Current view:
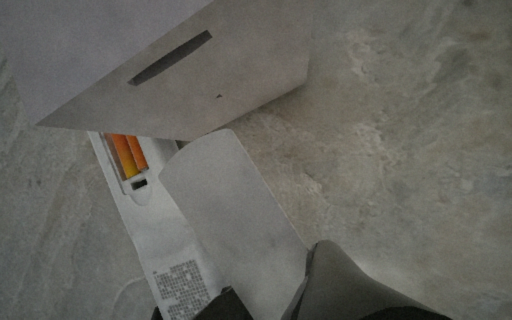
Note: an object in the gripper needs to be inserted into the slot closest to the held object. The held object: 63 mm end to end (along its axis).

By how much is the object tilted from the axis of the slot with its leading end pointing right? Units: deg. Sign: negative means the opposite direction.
-11
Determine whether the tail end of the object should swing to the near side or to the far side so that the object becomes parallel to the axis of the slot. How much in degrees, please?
near side, 4°
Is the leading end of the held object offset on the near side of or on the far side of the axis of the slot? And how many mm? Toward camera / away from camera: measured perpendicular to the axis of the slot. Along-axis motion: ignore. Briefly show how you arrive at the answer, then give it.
Leading end at [187, 145], slot at [168, 60]
Gap along the axis ≈ 22.5 mm
Pushed straight in, it lands at [156, 69]
Its miss has a component of 5.8 px to the far side
Scale that way ≈ 2.6 px/mm
Offset = 5.8 / 2.6 = 2.2 mm
So: far side, 2.2 mm
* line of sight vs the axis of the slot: 54°
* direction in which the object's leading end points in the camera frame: [-0.54, -0.84, -0.06]
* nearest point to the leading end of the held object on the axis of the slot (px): [200, 138]
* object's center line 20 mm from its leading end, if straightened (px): [216, 216]
